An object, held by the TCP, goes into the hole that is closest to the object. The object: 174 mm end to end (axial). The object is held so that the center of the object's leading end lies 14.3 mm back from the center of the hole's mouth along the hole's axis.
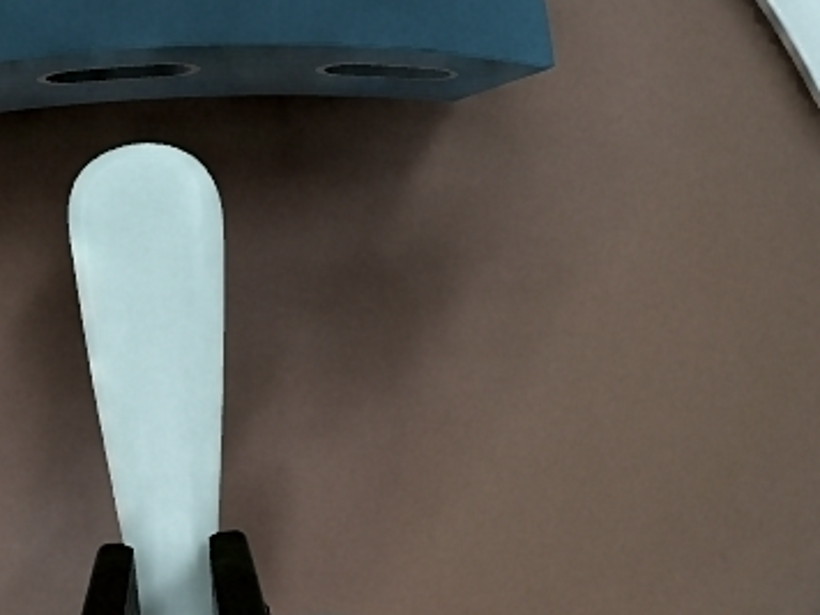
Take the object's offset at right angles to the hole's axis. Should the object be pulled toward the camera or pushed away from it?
pushed
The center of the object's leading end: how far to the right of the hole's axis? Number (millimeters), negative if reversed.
2.7
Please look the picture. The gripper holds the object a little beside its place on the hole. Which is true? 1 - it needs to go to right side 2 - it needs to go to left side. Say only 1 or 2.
2
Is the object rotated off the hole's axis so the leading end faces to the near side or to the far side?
Far side
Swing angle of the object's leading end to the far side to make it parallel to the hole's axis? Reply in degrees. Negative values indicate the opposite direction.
-10
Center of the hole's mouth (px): [118, 73]
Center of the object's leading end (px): [139, 144]
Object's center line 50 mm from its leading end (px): [163, 458]
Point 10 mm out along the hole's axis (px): [121, 127]
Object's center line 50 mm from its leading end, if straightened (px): [156, 442]
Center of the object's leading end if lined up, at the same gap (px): [123, 151]
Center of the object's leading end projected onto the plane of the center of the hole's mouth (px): [133, 59]
